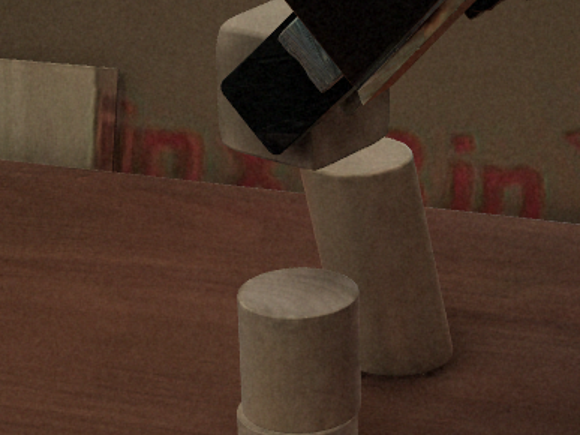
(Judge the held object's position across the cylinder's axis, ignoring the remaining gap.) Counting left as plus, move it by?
2.7 mm

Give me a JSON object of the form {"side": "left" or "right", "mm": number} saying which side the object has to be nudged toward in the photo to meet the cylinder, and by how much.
{"side": "left", "mm": 2.7}

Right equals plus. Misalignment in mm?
2.7 mm

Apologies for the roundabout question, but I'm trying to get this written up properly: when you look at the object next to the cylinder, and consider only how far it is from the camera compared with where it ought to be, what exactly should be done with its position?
Move it closer to the camera

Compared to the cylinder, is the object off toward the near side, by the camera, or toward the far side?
Toward the far side, 8.7 mm.

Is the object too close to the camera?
No.
